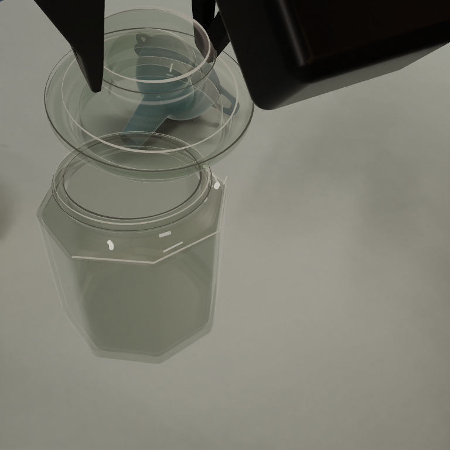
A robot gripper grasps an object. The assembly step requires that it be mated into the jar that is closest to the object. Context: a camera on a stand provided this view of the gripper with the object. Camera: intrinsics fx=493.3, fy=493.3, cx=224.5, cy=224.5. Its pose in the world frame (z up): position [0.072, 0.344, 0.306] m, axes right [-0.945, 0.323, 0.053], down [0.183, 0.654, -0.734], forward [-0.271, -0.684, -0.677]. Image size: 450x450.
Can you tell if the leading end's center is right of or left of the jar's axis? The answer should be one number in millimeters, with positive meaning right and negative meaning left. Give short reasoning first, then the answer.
Leading end at (152, 124), jar at (132, 173)
Gap along the axis ≈ 49.6 mm
Pushed straight in, it lands at (156, 200)
Its miss has a component of 22.1 px right
Scale that way ≈ 1.72 px/mm
Offset = 22.1 / 1.72 = 12.8 mm
Answer: 12.8

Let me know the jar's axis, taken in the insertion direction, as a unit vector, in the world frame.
[0.00, 0.00, -1.00]

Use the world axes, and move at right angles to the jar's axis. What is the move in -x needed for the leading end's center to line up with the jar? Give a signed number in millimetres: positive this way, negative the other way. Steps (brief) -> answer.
Move right ≈ -12.9 mm, along [-0.99, 0.16, 0.00]
Move away from the camera ≈ 26.7 mm, along [-0.16, -0.99, 0.00]
x: -12.9 × -0.99 + 26.7 × -0.16 = 8.5 mm
Answer: -8.5

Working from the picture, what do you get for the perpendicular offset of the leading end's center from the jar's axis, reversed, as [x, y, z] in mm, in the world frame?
[8.3, -28.4, 0.0]

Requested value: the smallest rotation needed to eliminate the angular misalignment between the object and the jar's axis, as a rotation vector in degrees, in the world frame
[14, -1, 0]

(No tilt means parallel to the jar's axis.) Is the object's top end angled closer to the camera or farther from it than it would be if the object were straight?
It's angled closer to the camera.

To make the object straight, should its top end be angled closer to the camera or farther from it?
It should be angled farther from the camera.

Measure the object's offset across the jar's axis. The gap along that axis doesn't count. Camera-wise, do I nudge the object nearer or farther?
farther

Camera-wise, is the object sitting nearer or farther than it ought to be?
nearer

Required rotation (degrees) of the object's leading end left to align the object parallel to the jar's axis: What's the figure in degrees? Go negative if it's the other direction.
-1

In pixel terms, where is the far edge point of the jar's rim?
(130, 136)

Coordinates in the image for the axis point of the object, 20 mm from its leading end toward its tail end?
(151, 93)

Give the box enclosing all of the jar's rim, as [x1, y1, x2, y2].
[62, 136, 199, 218]

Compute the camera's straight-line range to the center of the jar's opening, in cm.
30.6 cm

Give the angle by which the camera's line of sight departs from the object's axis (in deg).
44

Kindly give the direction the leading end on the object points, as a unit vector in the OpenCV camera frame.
[-0.11, 0.55, 0.83]

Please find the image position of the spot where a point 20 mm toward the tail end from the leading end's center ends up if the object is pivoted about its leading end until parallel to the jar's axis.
(150, 87)
